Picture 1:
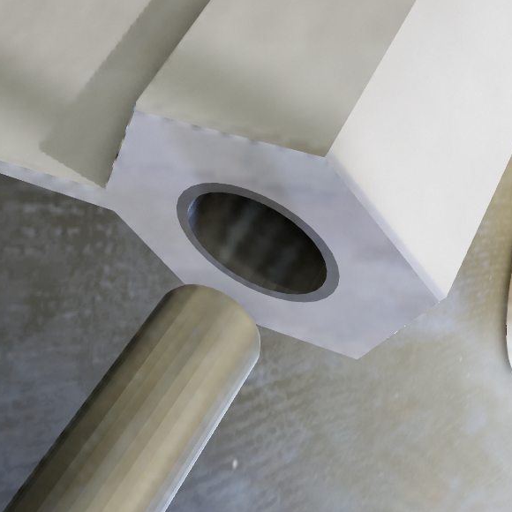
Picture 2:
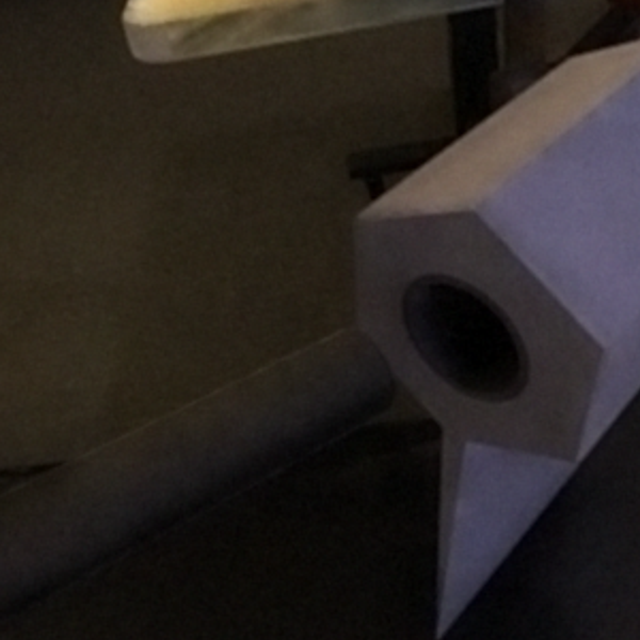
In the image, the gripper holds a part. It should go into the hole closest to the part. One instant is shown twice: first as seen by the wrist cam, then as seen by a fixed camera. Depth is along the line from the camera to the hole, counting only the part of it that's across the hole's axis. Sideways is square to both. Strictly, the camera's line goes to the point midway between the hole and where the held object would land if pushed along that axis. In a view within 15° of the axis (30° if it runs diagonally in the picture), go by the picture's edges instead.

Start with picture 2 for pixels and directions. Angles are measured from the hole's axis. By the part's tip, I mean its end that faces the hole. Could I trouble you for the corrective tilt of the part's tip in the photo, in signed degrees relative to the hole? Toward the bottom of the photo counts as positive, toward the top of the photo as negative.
-13°
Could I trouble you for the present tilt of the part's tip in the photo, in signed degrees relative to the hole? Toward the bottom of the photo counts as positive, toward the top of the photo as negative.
+13°
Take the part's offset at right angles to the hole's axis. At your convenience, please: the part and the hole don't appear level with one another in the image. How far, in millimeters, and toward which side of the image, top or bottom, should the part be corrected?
Toward the bottom, 4 mm
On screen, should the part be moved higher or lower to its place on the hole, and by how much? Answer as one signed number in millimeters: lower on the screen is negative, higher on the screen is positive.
-4 mm
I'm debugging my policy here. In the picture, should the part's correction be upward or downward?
Downward
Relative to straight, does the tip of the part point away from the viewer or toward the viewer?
toward
